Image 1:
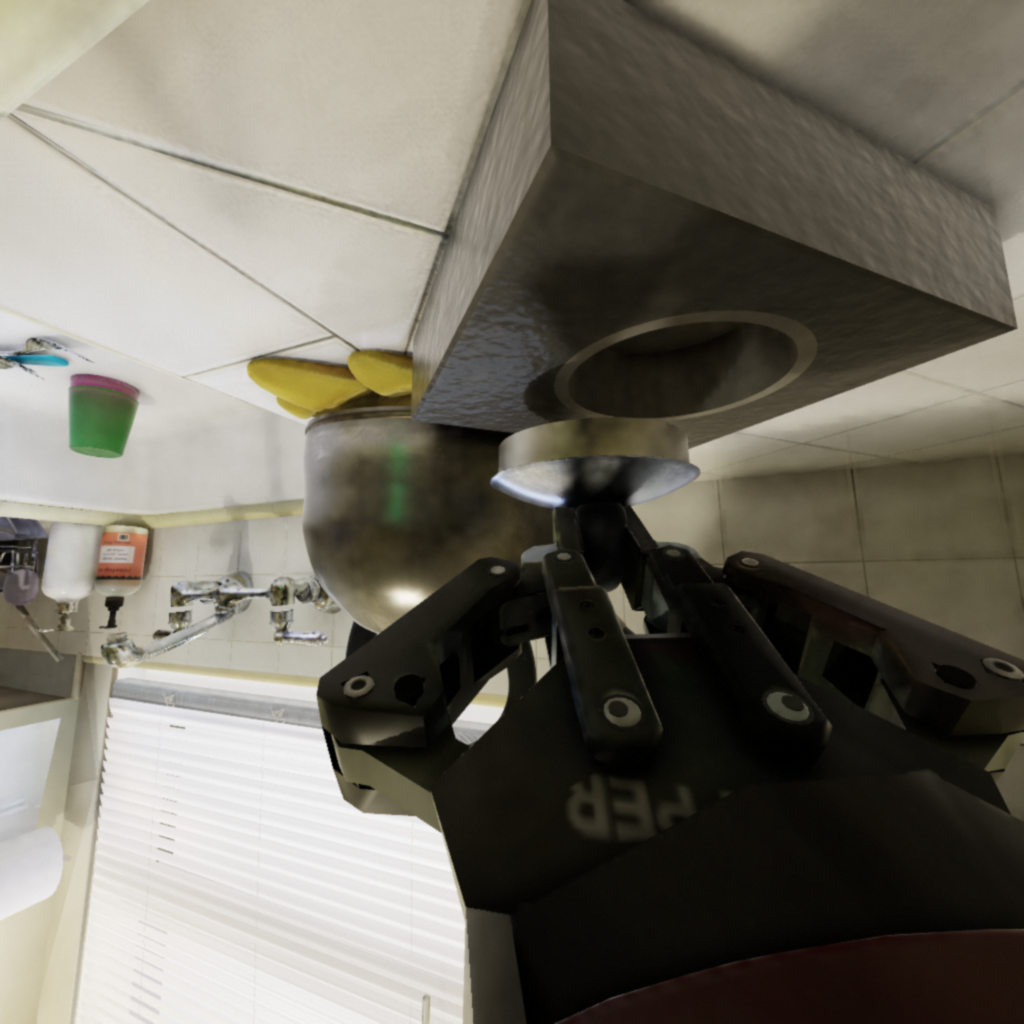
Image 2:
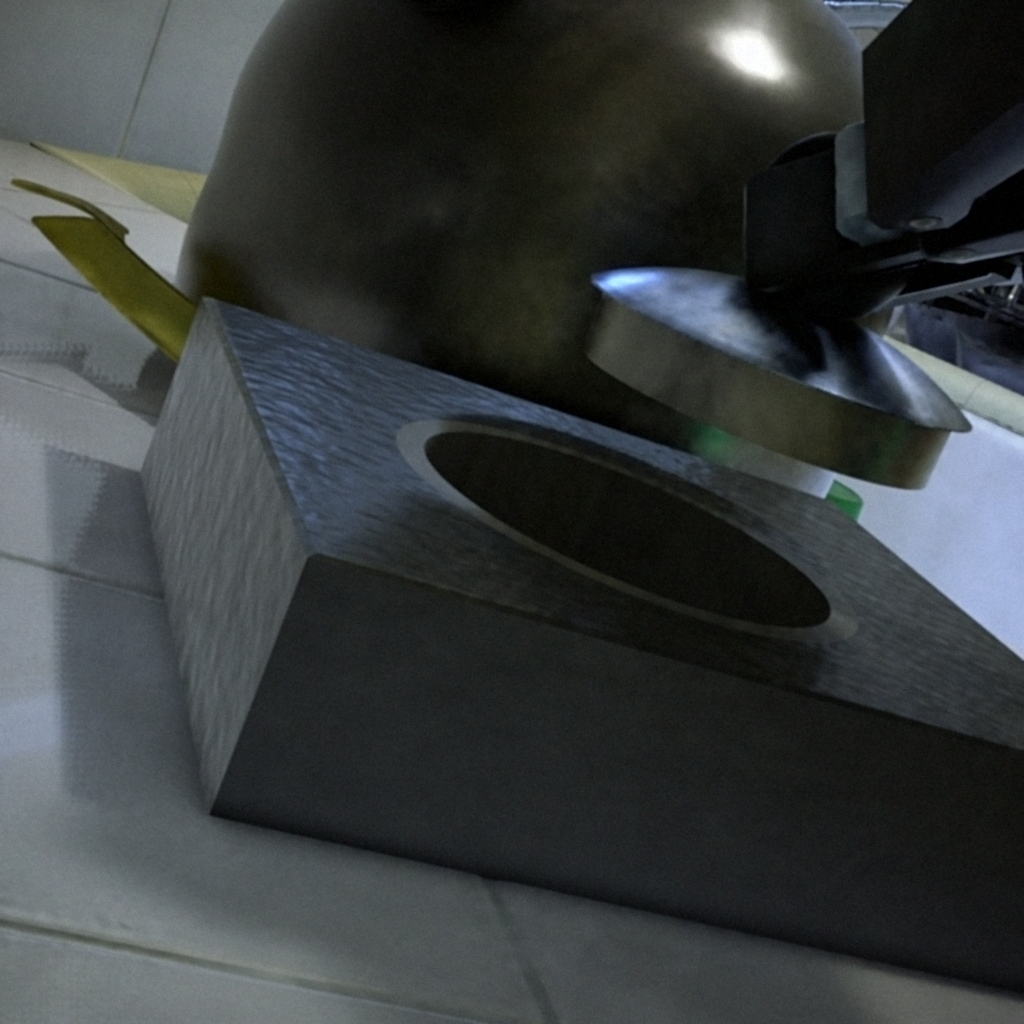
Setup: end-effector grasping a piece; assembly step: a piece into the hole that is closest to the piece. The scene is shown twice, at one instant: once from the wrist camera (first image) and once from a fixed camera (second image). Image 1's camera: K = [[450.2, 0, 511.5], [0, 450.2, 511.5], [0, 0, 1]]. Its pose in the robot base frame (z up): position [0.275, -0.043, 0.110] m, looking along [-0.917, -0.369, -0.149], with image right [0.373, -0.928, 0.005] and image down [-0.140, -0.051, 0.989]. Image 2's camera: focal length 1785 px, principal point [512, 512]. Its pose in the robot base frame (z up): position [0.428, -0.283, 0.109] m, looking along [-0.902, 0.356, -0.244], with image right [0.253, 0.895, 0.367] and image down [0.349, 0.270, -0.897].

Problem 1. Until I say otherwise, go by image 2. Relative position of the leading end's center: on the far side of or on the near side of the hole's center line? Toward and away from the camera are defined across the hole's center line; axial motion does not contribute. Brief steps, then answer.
Image 2: leading end at [753, 413], hole at [628, 523]
Image 1: leading end at [589, 448], hole at [673, 381]
Let g be the gap along the axis, d the offset away from image 2's camera, and s the offset to the right in image 2
s ≈ 12.7 mm
In image 2 it looks 27.8 mm out along the axis: 0.97 g + 0.23 d = 27.8
In image 1 it looks -30.7 mm across the axis (right is positive): -0.93 d - 0.36 s = -30.7
Solving: g = 22.0 mm, d = 28.1 mm
So: Far side

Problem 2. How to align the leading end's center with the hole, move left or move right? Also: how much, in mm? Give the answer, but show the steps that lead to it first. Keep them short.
Leading end at [753, 413], hole at [628, 523]
Gap along the axis ≈ 22.1 mm
Pushed straight in, it lands at [706, 520]
Its miss has a component of 70.6 px right
Scale that way ≈ 5.55 px/mm
Offset = 70.6 / 5.55 = 12.7 mm
So: 12.7 mm left

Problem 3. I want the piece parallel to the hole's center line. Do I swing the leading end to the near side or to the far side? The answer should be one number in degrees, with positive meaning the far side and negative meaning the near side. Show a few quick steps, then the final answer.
If it were straight, the piece would be seen about 82° from end-on
It's seen about 82° from end-on
Its back end leans 82 - 82 = 0°
So: 0

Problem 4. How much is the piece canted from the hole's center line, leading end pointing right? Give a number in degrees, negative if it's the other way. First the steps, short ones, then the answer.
Leading end at [753, 413]
20 mm back along its center line: [795, 312]
If it were straight, that would be at [797, 313]
The difference has a component of 1.9 px left
At about 5.52 px/mm, that's 1.9 / 5.52 = 0.3 mm
Its back end leans asin(0.3 / 20) = 1° that way, so its leading end points right
So: 1

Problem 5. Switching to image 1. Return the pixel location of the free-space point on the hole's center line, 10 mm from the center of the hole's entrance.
[675, 407]

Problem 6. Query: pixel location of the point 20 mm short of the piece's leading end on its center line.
[591, 501]

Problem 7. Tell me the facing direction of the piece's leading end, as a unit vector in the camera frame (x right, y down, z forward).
[-0.01, -0.99, 0.13]

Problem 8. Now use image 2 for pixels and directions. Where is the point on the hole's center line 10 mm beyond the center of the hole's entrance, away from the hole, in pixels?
[650, 471]

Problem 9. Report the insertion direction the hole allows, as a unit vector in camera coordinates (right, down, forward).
[-0.37, 0.90, 0.24]

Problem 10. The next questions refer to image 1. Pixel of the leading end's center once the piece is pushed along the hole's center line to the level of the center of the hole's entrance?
[588, 391]
